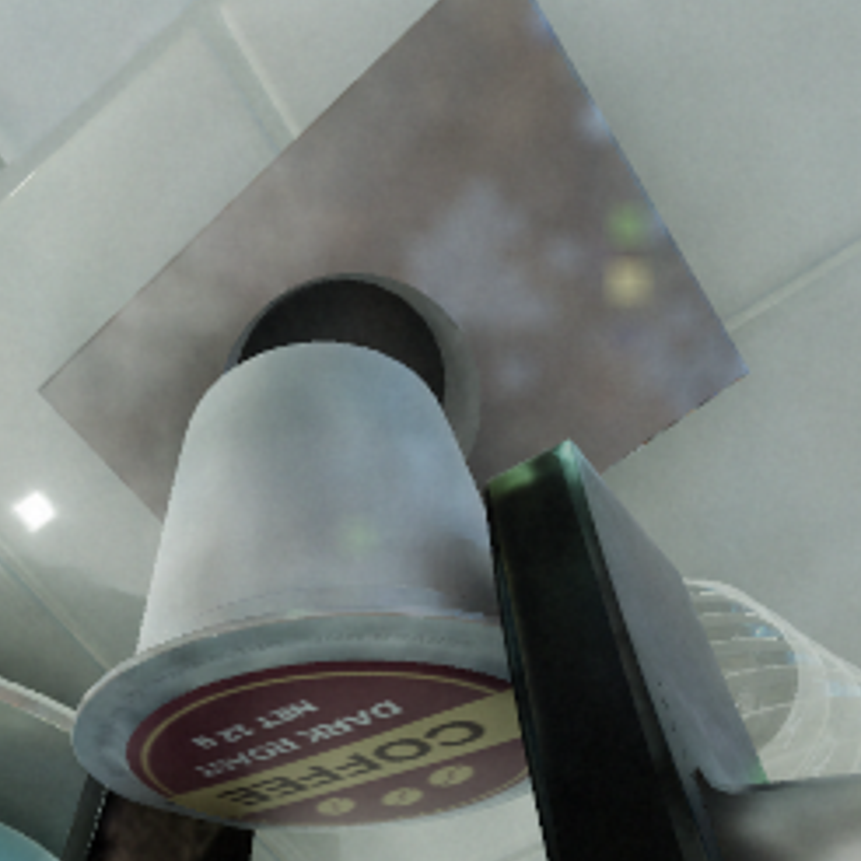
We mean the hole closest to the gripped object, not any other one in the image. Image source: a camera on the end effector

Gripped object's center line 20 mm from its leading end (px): [323, 556]
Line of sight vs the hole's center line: 11 degrees
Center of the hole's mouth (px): [348, 414]
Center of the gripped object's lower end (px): [314, 449]
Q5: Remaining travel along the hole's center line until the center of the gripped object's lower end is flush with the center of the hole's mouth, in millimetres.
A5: Hard to tell from nearly end-on: probably 1 to 12 mm. A look from the side would help.
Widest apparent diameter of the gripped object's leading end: 256 px
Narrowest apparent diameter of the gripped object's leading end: 195 px
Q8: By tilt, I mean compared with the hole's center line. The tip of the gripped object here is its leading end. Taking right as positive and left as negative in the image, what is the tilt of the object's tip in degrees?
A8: -3°
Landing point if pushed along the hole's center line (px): [313, 437]
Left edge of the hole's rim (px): [217, 413]
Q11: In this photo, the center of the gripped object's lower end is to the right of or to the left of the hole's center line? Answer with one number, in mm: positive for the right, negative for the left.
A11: -5.3
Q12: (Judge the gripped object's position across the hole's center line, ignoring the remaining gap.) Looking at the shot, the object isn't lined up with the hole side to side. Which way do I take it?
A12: Right
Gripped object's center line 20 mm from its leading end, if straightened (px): [317, 488]
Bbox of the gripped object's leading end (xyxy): [187, 336, 442, 532]
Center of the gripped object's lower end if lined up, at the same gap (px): [352, 424]
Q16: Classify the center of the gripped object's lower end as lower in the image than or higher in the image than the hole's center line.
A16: Lower
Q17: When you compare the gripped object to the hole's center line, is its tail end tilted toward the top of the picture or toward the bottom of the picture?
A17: Down
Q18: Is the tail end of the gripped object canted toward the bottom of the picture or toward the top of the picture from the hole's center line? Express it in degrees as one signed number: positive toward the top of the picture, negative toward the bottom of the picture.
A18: -28
